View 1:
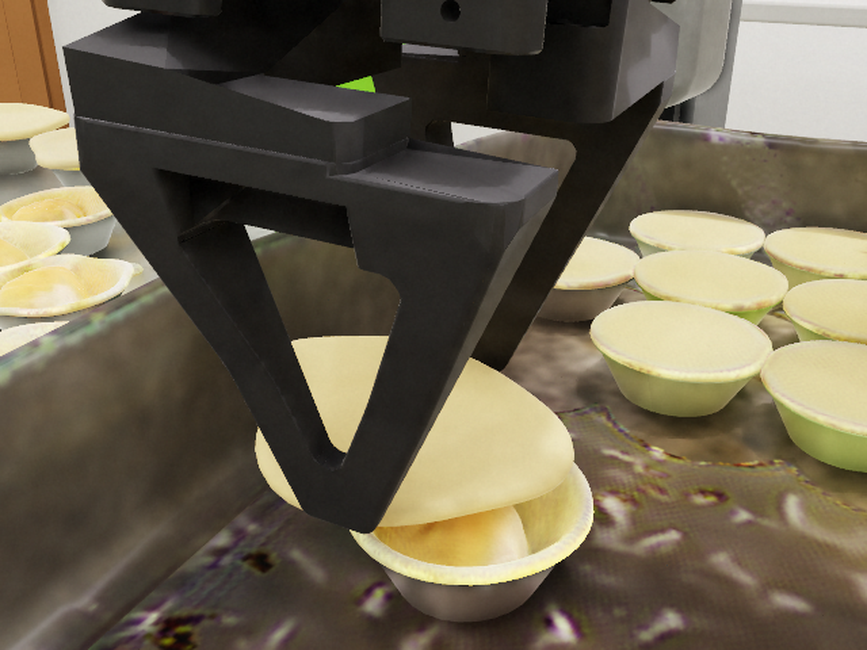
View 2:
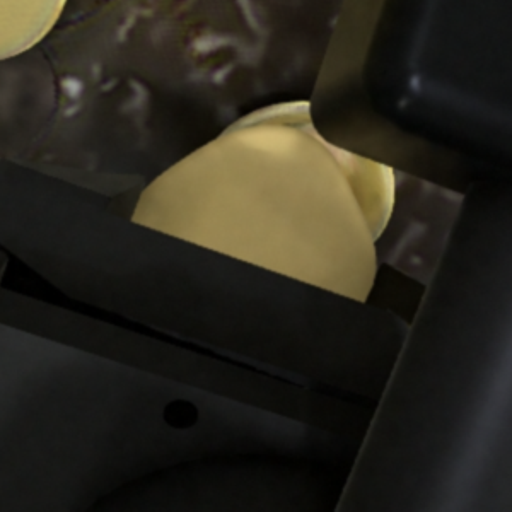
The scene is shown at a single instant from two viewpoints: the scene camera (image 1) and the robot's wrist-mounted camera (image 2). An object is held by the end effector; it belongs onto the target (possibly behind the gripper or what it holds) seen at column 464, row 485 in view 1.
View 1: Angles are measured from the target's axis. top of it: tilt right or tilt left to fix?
left

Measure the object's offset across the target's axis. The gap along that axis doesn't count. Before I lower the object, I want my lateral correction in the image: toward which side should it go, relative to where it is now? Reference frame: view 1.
The right.

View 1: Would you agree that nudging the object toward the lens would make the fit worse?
No
